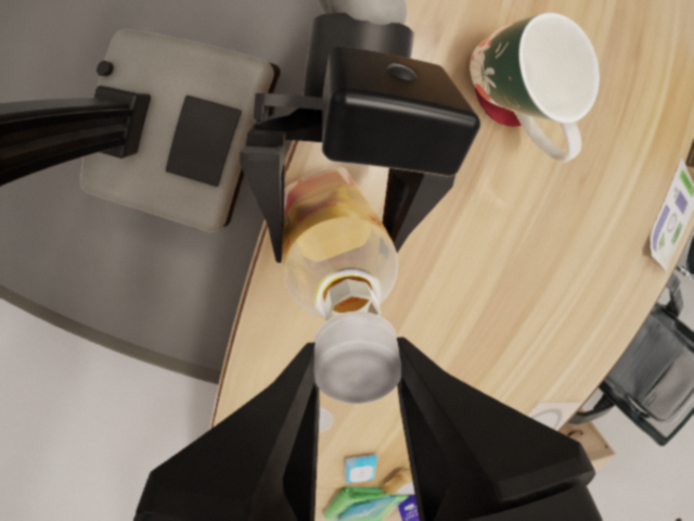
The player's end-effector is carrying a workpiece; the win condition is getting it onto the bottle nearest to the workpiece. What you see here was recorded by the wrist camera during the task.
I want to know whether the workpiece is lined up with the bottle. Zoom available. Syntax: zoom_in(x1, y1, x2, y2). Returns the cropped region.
zoom_in(300, 250, 460, 410)
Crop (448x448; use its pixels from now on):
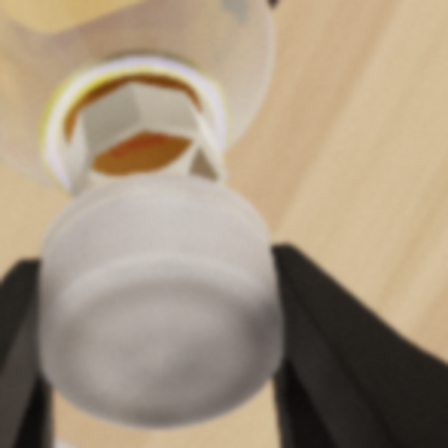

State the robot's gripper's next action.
Swing the workpiece's rear end 7° right, pivoting on its leading end. Shift the workpiece 2 mm right and 5 mm away from the camera. Then guide it straight on.
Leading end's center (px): [156, 267]
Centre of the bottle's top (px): [150, 188]
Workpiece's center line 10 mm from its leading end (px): [160, 321]
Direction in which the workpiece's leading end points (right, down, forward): [-0.02, -0.42, 0.91]
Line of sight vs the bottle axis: 36°
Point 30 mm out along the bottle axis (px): [187, 321]

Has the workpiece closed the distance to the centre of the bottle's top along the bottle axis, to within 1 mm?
No
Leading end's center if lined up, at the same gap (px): [179, 294]
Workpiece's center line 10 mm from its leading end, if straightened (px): [170, 320]
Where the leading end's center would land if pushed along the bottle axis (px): [130, 162]
